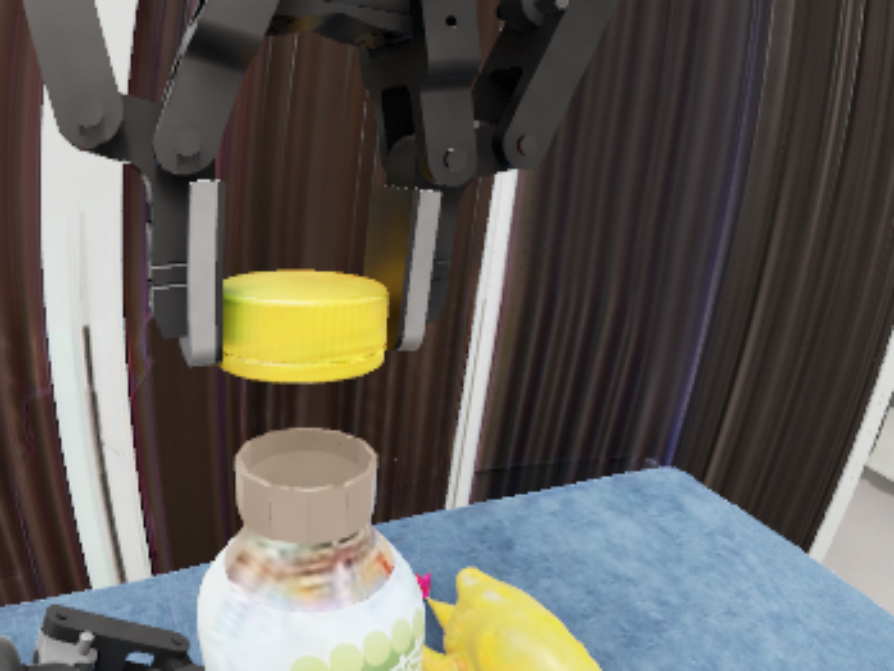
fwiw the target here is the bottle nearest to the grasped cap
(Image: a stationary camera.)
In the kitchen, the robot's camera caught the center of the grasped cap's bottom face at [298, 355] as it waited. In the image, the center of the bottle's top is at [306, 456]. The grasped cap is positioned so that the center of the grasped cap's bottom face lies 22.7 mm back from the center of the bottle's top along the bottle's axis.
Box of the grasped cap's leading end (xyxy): [212, 333, 383, 384]
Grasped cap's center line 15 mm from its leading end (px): [300, 291]
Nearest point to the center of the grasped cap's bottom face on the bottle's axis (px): [308, 363]
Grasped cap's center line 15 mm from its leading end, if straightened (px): [300, 291]
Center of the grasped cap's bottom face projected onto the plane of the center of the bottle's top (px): [296, 445]

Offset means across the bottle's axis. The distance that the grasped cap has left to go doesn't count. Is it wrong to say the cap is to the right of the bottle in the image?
Yes

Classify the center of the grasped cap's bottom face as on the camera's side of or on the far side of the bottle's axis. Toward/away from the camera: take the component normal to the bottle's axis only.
Far side

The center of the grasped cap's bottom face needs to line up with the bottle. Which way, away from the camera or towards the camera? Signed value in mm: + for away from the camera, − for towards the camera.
-5.9
